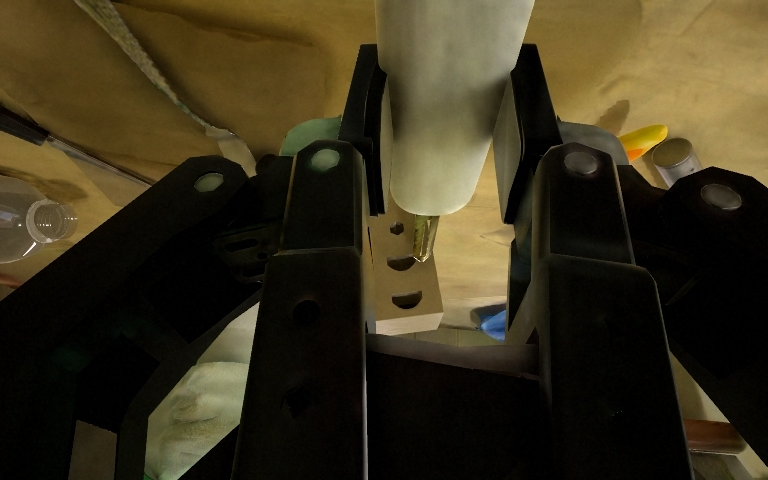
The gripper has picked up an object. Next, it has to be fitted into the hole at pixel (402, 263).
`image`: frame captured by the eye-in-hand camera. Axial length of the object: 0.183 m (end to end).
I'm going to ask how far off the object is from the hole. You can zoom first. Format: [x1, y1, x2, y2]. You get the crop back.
[370, 200, 490, 320]
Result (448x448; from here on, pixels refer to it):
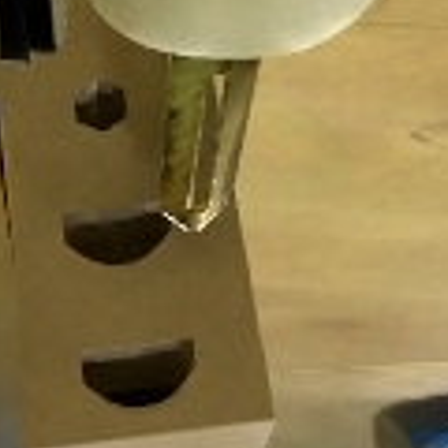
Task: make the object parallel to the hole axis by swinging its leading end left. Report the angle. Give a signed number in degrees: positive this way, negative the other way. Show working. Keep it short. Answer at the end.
Leading end at [194, 228]
50 mm back along its center line: [215, 69]
If it were straight, that would be at [215, 70]
The difference has a component of 0.8 px left
At about 9.27 px/mm, that's 0.8 / 9.27 = 0.1 mm
Its rear end leans asin(0.1 / 50) = 0° that way
Final answer: 0
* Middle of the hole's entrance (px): [119, 235]
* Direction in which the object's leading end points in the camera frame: [0.04, 0.39, 0.92]
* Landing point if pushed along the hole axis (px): [194, 232]
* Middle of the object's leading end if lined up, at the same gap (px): [119, 232]
